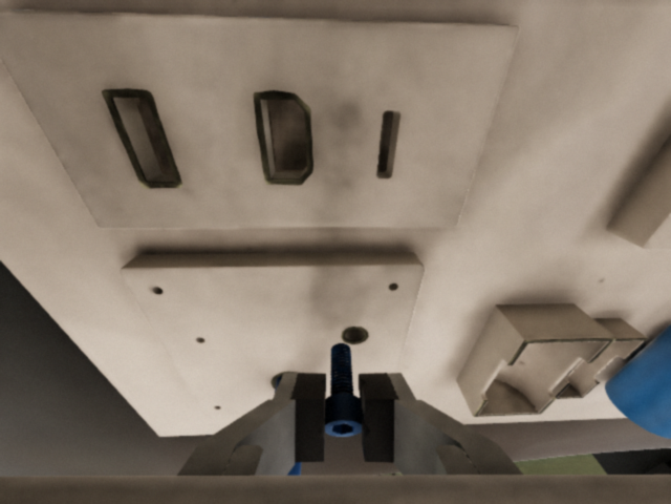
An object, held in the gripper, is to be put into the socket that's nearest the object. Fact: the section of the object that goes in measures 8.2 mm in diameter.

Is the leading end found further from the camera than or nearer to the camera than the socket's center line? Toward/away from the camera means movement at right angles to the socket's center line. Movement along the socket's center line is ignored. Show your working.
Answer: Leading end at (340, 349), socket at (354, 335)
Gap along the axis ≈ 9.4 mm
Pushed straight in, it lands at (339, 330)
Its miss has a component of 6.3 px nearer to the camera
Scale that way ≈ 1.46 px/mm
Offset = 6.3 / 1.46 = 4.3 mm
So: nearer

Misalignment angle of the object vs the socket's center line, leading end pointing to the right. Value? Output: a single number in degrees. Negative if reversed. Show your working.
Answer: Leading end at (340, 349)
20 mm back along its center line: (342, 401)
If it were straight, that would be at (344, 401)
The difference has a component of 1.8 px to the left
At about 2.92 px/mm, that's 1.8 / 2.92 = 0.6 mm
Its rear end leans asin(0.6 / 20) = 2° that way, so its leading end points to the right
So: 2
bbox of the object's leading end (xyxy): [330, 343, 350, 355]
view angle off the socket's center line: 52°
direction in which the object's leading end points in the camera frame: [-0.01, -0.56, 0.83]
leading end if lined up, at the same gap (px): (357, 354)
